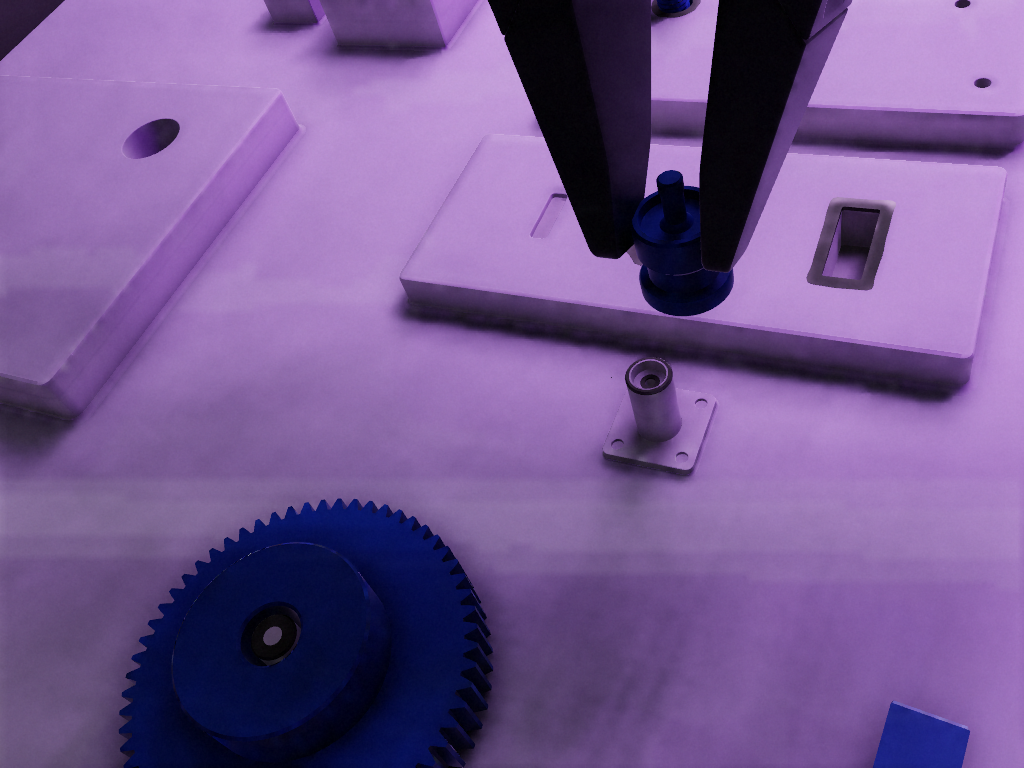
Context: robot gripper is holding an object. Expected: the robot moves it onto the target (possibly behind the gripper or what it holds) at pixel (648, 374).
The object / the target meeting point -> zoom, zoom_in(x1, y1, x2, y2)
zoom_in(570, 130, 860, 420)
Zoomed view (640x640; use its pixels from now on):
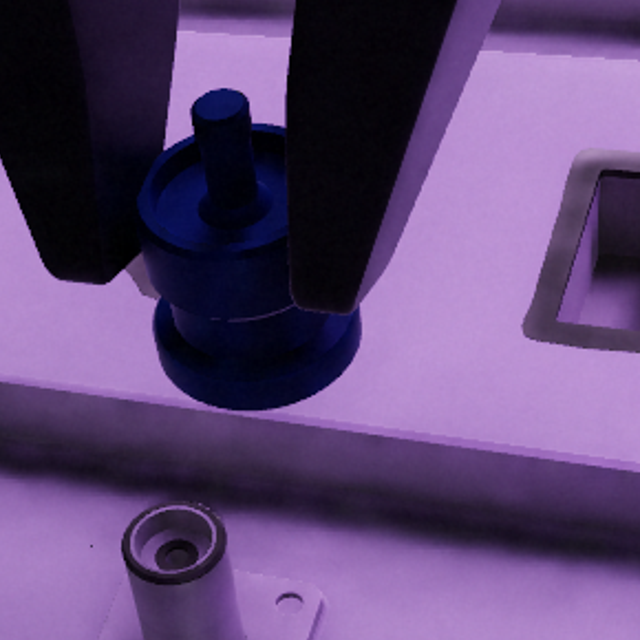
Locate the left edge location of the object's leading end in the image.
(159, 362)
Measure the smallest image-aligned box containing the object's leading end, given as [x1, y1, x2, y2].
[159, 271, 362, 416]
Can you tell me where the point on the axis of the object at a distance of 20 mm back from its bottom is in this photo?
(222, 129)
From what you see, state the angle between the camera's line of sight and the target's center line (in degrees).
39.3°
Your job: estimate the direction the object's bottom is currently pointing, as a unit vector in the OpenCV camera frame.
[0.25, 0.62, 0.74]
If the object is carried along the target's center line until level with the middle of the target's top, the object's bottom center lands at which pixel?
(285, 510)
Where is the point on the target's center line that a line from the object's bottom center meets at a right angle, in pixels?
(136, 374)
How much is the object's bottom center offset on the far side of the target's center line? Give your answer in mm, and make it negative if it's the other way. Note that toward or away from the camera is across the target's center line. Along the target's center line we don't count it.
1
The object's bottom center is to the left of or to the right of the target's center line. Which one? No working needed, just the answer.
Right
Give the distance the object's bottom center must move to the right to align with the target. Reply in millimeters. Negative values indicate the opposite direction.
-9
